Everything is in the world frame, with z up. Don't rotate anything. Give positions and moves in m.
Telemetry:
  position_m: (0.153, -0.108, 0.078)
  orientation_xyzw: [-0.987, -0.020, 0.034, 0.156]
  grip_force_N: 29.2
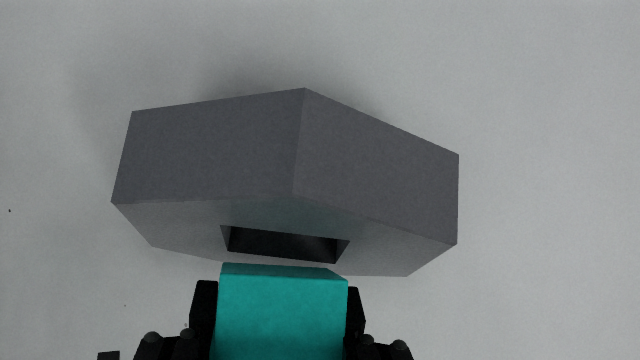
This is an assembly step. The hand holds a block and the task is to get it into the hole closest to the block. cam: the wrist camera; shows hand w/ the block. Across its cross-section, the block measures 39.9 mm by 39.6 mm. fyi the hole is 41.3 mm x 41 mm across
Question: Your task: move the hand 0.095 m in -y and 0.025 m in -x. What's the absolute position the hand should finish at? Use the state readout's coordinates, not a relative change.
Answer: (0.128, -0.203, 0.078)
